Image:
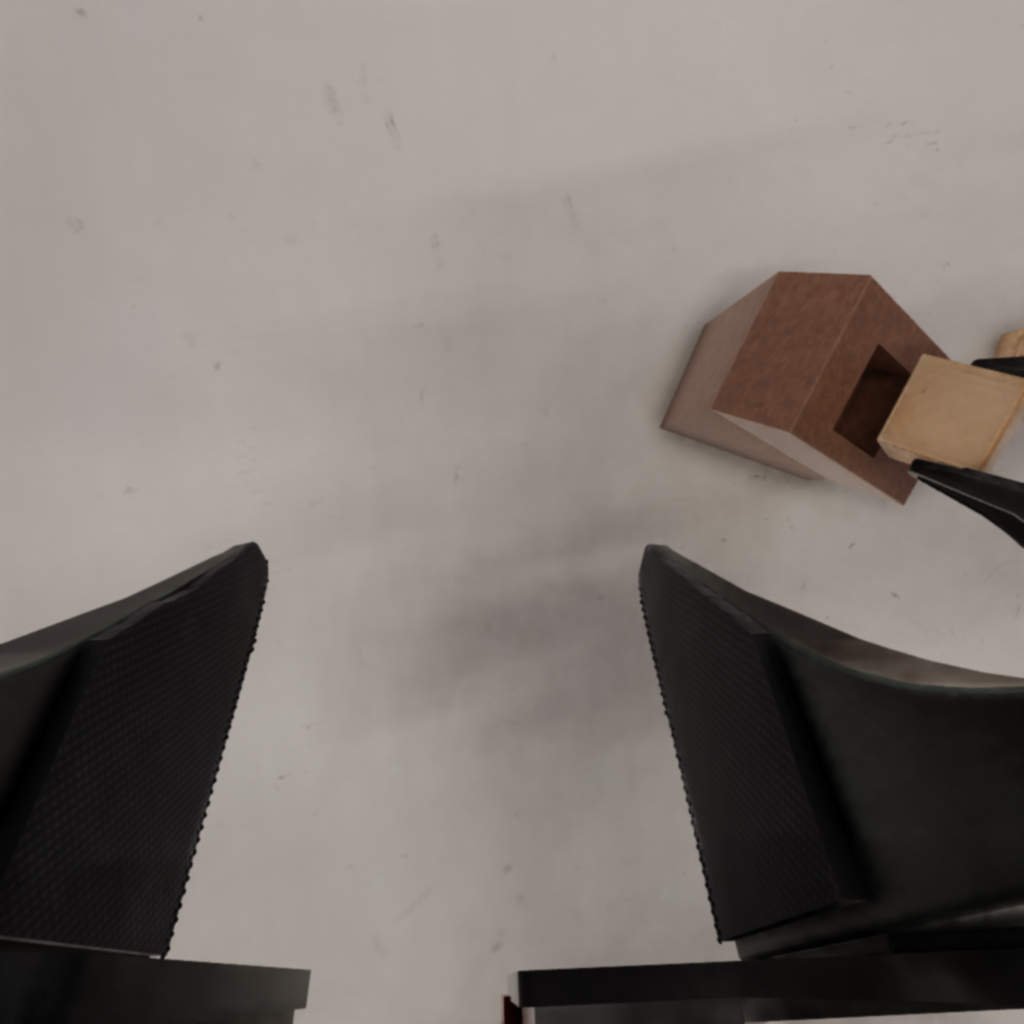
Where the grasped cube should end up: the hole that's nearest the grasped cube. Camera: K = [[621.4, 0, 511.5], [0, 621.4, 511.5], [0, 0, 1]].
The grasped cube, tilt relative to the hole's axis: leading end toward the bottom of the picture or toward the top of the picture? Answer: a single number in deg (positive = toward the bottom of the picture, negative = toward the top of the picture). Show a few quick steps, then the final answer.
Leading end at (903, 408)
30 mm back along its center line: (1005, 438)
If it were straight, that would be at (1000, 429)
The difference has a component of 8.1 px toward the bottom of the picture
At about 3.44 px/mm, that's 8.1 / 3.44 = 2.4 mm
Its back end leans asin(2.4 / 30) = 5° that way, so its leading end points toward the top of the picture
=> -5
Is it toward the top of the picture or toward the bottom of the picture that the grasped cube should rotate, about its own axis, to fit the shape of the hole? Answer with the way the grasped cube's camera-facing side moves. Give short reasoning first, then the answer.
Across its leading end, its midline runs from (881, 449) to (926, 366)
Matched to the hole, that would run from (881, 448) to (926, 367)
So it's rolled about 2° toward the bottom of the picture
=> up
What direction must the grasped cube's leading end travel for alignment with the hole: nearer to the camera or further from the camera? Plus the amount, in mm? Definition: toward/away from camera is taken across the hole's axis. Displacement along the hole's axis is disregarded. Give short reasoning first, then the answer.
Leading end at (903, 408), hole at (876, 403)
Gap along the axis ≈ 11.0 mm
Pushed straight in, it lands at (873, 401)
Its miss has a component of 3.1 px nearer to the camera
Scale that way ≈ 1.62 px/mm
Offset = 3.1 / 1.62 = 1.9 mm
=> 1.9 mm further
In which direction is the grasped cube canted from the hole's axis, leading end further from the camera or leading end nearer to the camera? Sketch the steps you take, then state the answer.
If it were straight, the grasped cube would be seen about 61° from end-on
It's seen about 79° from end-on
Its back end leans 79 - 61 = 18° further from the camera, so its leading end points nearer to the camera
=> nearer
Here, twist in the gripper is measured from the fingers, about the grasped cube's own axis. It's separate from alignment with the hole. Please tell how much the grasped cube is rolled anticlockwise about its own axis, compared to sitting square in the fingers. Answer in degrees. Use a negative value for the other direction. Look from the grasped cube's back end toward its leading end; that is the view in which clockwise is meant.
1
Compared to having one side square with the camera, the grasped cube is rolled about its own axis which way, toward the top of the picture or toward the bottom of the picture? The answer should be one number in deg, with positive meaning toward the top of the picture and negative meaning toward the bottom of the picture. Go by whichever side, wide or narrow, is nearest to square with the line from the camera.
11
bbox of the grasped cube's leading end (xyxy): [875, 352, 929, 457]
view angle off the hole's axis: 59°
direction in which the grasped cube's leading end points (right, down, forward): [-0.69, -0.41, 0.59]
